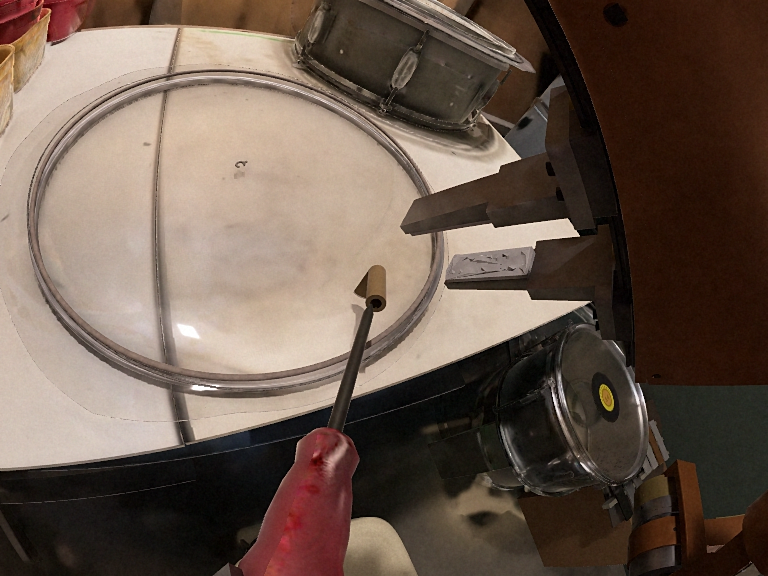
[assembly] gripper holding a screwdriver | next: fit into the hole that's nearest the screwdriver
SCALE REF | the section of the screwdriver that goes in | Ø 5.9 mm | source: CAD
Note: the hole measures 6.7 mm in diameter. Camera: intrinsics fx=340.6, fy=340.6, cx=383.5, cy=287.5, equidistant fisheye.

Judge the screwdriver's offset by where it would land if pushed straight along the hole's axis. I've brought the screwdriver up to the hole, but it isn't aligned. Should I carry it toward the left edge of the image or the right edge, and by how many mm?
The right edge, 3 mm

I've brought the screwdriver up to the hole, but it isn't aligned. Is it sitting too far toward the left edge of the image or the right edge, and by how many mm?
The left edge, 3 mm

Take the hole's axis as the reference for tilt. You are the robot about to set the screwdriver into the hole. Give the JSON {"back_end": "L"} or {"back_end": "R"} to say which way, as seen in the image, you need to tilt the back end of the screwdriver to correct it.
{"back_end": "R"}
